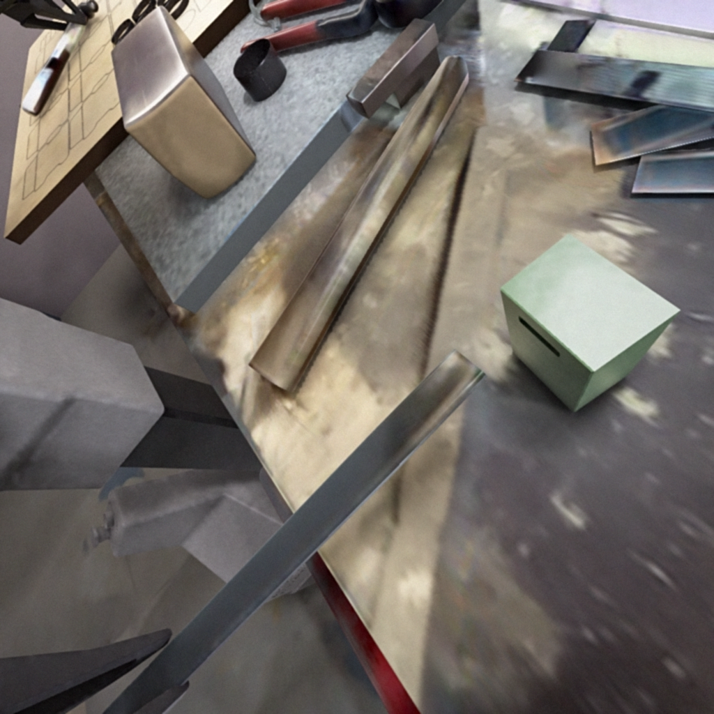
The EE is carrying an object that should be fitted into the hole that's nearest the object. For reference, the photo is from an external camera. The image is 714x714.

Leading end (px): (470, 361)
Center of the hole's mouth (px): (538, 336)
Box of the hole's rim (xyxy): [518, 314, 560, 358]
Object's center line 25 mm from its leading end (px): (424, 408)
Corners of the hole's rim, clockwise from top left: (518, 314), (560, 353), (559, 358), (519, 320)
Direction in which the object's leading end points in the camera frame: [0.67, -0.73, -0.15]
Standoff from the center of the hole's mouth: 25 mm
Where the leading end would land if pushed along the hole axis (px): (524, 319)

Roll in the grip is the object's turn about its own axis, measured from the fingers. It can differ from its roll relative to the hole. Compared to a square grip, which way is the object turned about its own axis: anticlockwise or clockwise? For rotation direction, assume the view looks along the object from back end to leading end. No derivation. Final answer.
Anticlockwise

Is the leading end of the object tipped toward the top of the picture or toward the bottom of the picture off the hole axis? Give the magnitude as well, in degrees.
8 deg up

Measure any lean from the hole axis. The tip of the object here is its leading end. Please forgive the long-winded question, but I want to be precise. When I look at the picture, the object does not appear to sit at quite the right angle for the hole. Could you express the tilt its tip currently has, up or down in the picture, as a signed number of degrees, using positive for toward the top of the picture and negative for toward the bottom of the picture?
+8°

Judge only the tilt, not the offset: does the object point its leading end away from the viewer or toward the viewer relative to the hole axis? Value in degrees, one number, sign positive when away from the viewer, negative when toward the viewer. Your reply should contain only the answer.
-1

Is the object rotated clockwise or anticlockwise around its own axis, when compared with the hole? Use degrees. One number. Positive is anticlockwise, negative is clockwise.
20

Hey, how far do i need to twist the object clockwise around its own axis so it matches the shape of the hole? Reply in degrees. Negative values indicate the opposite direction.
20
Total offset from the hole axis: 8 mm
